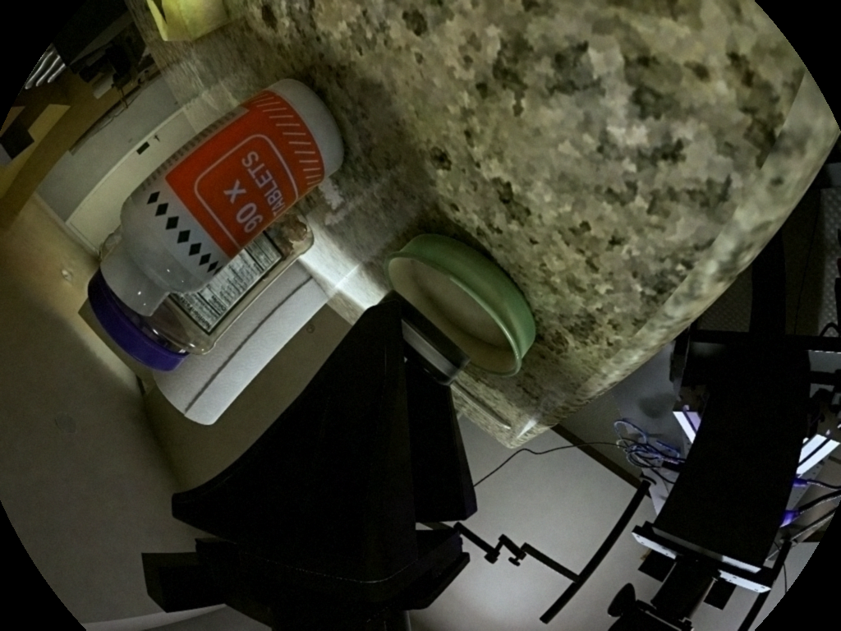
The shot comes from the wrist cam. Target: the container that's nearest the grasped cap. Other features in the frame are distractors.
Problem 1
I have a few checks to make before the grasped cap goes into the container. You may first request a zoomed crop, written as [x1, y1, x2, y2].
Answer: [280, 90, 610, 420]
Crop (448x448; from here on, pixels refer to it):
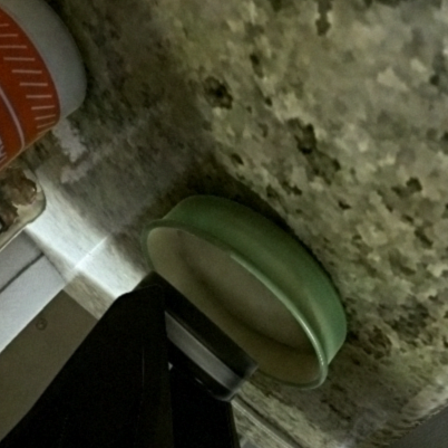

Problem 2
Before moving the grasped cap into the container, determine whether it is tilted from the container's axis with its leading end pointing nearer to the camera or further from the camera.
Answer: nearer

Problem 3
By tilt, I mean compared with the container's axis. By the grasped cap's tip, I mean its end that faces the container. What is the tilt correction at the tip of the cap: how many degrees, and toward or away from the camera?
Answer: 16° away from the camera

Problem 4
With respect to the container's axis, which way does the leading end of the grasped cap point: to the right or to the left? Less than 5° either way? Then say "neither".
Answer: neither

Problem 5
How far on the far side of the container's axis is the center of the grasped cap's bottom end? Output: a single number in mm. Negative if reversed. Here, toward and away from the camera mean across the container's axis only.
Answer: -12.8

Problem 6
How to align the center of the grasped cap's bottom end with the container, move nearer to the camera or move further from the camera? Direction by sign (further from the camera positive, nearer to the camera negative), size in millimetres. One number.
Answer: 12.8
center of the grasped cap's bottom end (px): (205, 317)
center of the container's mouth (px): (225, 313)
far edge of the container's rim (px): (205, 334)
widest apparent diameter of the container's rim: 223 px
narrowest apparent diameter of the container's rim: 75 px
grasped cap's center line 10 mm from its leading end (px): (182, 343)
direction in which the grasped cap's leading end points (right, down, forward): [0.67, -0.74, 0.01]
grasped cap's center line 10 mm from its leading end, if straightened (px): (182, 343)
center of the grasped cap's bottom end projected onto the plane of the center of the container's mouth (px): (225, 294)
